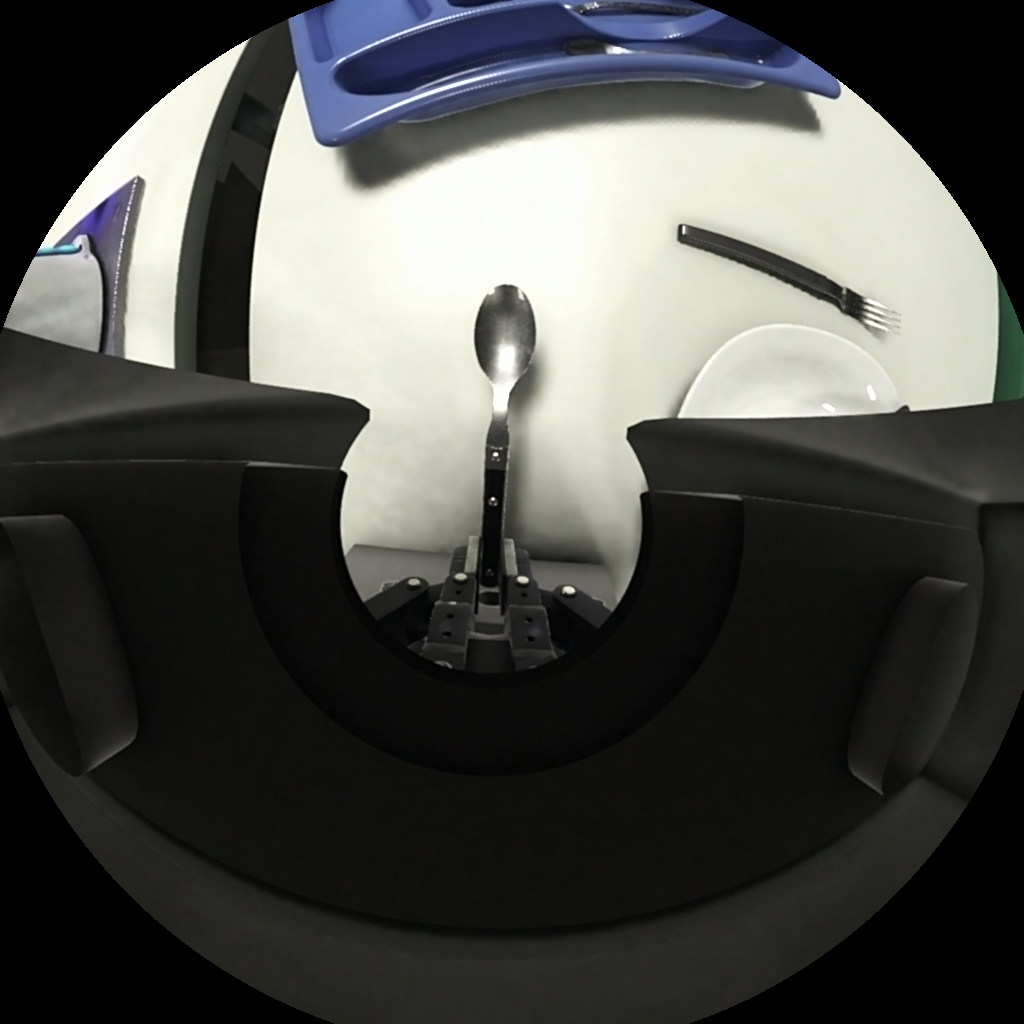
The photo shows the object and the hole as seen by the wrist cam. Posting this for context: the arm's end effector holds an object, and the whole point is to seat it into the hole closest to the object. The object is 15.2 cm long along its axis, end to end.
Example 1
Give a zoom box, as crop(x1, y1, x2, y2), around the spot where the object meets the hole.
crop(420, 500, 570, 650)
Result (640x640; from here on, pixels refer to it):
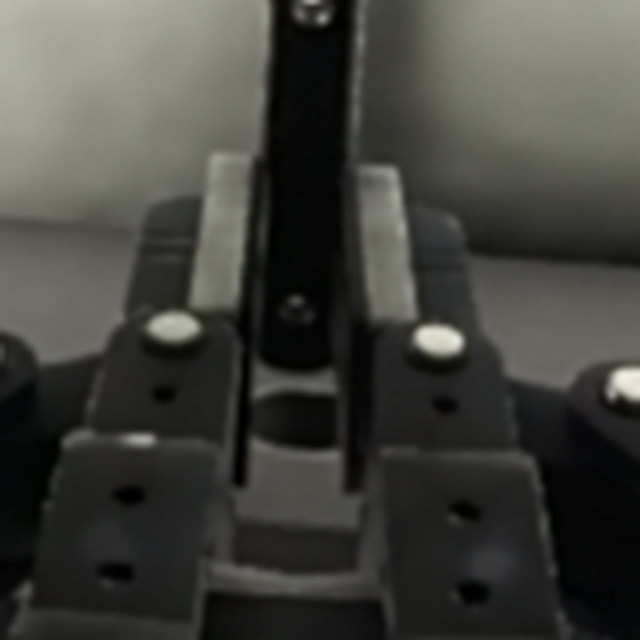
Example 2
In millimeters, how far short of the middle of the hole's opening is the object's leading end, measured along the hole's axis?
9.5 mm
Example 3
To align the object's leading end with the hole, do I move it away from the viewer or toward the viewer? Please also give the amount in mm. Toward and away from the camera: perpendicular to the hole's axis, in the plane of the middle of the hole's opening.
away, 2.3 mm
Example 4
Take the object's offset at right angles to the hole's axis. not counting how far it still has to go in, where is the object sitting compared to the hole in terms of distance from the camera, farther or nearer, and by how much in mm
nearer, 2.3 mm
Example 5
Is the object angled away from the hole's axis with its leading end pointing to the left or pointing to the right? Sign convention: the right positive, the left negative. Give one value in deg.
0
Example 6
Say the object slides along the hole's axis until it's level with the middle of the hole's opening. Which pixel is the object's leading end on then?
(293, 429)
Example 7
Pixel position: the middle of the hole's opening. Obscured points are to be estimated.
(307, 420)
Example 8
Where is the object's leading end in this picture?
(295, 371)
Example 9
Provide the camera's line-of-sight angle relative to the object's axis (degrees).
54 degrees
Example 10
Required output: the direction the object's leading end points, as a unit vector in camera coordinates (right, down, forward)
[-0.07, 0.91, 0.40]
